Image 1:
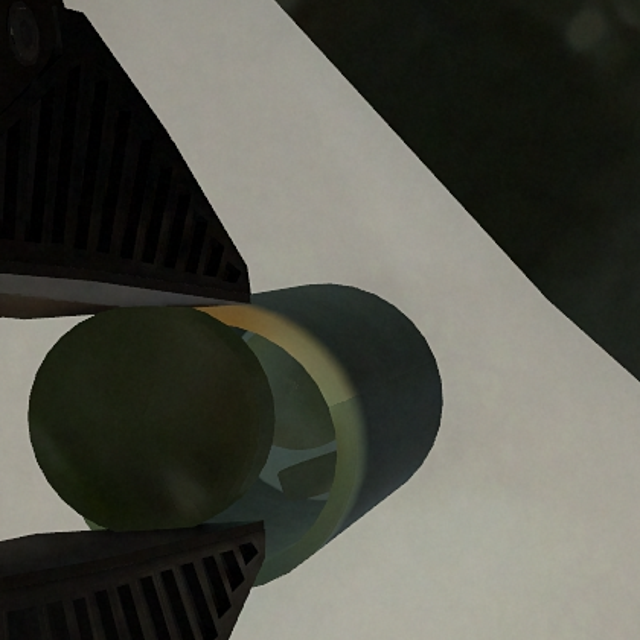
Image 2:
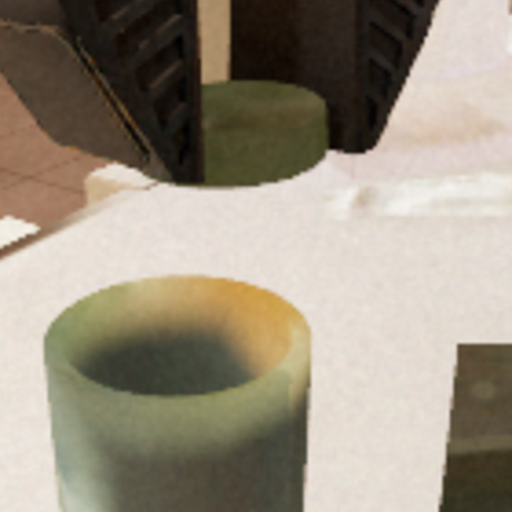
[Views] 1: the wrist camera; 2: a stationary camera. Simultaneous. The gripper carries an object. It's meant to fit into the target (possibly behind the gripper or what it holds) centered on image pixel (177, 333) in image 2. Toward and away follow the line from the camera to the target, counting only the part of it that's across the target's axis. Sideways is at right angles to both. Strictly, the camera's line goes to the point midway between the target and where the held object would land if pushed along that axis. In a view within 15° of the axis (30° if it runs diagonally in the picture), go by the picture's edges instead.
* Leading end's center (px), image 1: (163, 414)
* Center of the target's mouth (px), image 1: (209, 449)
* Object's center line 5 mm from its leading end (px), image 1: (147, 420)
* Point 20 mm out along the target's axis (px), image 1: (157, 472)
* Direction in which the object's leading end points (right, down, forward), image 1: [0.02, -0.11, 0.99]
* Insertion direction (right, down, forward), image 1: [-0.01, -0.09, 1.00]
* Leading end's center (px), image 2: (230, 155)
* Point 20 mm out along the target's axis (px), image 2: (172, 202)
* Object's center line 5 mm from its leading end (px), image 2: (227, 119)
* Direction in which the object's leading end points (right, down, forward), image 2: [0.10, 0.95, 0.29]
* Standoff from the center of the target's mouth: 26 mm
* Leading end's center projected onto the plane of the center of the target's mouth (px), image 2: (232, 325)
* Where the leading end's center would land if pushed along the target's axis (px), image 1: (229, 392)
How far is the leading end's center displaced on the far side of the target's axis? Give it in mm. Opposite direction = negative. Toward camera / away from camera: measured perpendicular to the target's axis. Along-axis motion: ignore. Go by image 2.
2
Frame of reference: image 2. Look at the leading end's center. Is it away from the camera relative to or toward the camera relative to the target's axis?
Away
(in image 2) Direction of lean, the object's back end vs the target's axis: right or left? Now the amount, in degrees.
Left, 2°
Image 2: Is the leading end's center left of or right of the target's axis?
Right
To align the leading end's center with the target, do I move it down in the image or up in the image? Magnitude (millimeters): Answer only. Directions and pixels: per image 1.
Down, 6 mm
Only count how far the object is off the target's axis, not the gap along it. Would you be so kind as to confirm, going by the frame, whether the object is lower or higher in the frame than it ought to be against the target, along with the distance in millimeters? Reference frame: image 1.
Higher, 6 mm
